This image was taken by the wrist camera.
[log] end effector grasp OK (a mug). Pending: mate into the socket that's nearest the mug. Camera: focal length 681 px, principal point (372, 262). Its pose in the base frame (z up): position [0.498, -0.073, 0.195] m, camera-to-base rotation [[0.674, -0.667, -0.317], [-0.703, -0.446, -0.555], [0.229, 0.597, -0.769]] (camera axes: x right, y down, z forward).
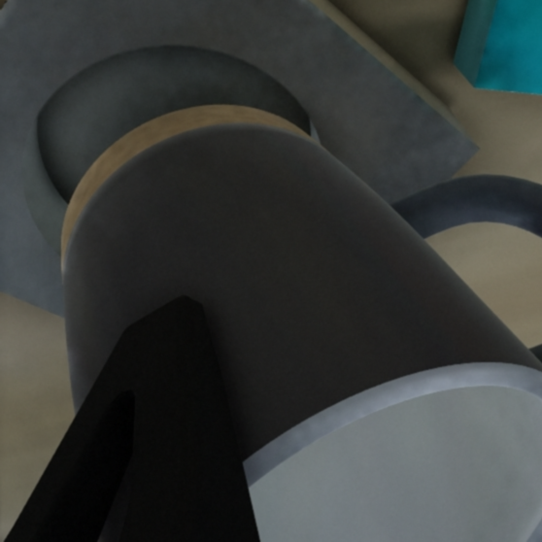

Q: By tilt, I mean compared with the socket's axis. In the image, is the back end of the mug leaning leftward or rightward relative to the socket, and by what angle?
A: Rightward, 11.4°
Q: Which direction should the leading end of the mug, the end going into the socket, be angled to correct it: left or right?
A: right
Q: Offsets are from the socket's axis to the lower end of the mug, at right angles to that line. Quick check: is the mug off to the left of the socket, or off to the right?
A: It's off to the right.
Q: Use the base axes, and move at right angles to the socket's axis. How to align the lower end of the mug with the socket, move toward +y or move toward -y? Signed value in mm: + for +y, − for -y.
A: 10.3
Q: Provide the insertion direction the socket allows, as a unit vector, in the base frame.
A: [0.00, 0.00, -1.00]
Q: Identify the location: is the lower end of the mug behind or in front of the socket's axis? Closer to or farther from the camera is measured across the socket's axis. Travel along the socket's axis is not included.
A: Behind
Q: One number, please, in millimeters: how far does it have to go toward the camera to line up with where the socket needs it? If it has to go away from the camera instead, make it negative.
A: +7.8 mm
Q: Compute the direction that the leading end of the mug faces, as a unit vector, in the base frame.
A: [-0.16, 0.13, -0.98]
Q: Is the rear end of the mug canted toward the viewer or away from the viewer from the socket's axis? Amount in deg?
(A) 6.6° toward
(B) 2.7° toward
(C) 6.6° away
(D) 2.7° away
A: B
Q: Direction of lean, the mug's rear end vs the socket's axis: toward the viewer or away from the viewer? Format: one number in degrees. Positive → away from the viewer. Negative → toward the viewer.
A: -2.7
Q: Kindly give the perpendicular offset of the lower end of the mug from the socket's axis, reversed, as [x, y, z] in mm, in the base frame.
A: [1.9, 10.3, 0.0]
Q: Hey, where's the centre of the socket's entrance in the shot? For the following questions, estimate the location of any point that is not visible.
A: (182, 188)
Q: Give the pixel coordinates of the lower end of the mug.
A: (211, 235)
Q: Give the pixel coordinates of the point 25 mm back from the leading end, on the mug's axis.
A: (236, 288)
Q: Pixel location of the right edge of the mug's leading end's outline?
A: (340, 216)
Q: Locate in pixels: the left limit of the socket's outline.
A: (21, 192)
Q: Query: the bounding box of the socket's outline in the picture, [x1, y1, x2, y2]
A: [22, 45, 324, 300]
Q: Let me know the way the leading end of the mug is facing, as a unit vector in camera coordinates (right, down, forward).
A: [-0.42, -0.54, 0.73]
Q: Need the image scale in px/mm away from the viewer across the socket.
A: 3.2
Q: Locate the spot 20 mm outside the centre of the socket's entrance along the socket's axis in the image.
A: (183, 229)
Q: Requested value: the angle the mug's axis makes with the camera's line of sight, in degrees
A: 34.1
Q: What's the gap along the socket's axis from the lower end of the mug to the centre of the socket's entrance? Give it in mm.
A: 11.6 mm
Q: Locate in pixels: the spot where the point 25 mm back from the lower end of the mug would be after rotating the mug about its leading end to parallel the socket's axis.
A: (216, 294)
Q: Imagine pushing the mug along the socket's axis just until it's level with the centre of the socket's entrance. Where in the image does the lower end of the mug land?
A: (209, 212)
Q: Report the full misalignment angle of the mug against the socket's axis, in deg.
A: 11.7
